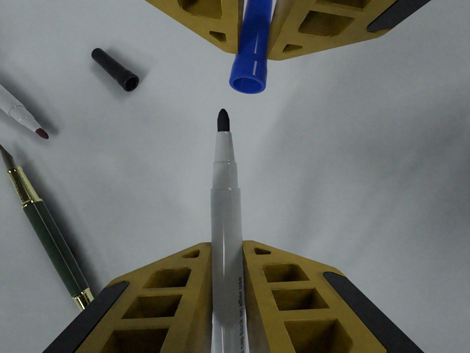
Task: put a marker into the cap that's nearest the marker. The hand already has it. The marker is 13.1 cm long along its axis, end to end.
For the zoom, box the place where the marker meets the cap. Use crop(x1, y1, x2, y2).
crop(180, 70, 320, 210)
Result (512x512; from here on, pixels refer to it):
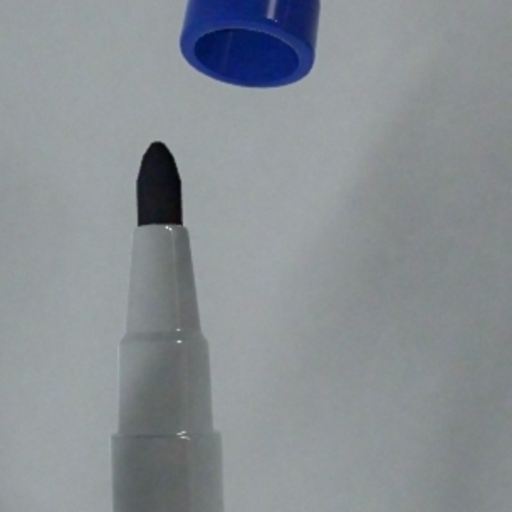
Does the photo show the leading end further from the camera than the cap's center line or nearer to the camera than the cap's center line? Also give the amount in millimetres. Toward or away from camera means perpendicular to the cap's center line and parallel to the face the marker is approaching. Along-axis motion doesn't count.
0.2 mm nearer
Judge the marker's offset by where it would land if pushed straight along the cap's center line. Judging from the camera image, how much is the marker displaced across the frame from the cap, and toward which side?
7.5 mm toward the left
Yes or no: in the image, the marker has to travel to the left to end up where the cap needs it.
No
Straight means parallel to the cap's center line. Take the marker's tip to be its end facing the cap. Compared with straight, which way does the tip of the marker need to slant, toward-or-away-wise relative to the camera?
Away from the camera
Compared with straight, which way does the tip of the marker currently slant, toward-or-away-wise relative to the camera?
Toward the camera
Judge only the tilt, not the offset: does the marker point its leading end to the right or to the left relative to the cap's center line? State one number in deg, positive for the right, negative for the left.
-11
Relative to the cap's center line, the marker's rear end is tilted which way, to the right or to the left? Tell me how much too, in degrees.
11° right
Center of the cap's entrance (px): (246, 57)
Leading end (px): (157, 142)
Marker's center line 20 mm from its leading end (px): (163, 342)
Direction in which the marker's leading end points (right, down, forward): [-0.03, -1.00, -0.04]
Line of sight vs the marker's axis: 76°
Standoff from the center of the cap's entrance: 10.4 mm
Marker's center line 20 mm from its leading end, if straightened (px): (126, 338)
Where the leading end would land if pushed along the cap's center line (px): (173, 43)
